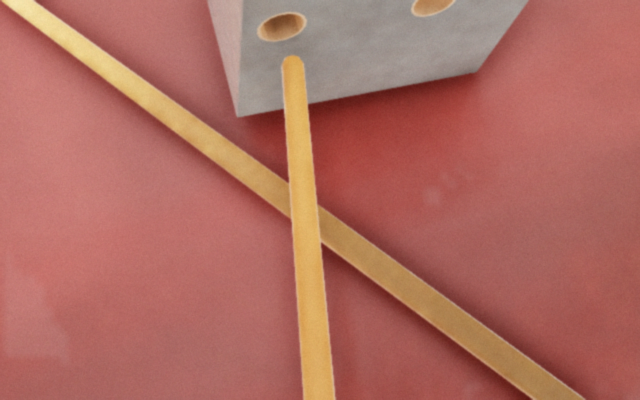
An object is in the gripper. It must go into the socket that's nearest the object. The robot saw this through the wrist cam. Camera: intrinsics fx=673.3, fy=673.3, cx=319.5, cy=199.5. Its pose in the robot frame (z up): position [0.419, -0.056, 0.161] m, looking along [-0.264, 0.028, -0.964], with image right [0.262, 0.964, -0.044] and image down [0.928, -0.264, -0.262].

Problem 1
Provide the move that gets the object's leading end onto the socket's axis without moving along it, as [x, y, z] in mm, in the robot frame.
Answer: [0.0, -0.3, 3.4]

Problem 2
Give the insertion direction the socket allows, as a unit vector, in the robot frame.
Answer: [-1.00, 0.00, 0.00]

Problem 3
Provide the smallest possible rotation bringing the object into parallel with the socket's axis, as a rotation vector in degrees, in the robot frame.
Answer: [0, 0, 10]

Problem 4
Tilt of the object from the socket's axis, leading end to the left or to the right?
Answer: right

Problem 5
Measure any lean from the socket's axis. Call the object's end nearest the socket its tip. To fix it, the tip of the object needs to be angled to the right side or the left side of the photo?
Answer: It needs to be angled to the left side.

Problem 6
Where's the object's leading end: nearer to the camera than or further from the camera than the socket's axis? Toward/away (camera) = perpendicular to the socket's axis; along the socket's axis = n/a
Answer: further

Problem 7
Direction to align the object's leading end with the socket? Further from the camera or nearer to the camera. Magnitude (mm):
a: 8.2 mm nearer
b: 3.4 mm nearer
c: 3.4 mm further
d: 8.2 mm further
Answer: b
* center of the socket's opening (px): (281, 27)
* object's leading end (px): (292, 59)
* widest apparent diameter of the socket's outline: 45 px
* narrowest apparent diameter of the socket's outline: 23 px
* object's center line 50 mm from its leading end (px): (313, 321)
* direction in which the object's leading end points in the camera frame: [-0.08, -0.96, 0.27]
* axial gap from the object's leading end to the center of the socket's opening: 5.3 mm
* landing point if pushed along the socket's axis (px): (285, 35)
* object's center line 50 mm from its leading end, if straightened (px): (364, 311)
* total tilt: 10.4 degrees
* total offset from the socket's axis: 3.4 mm
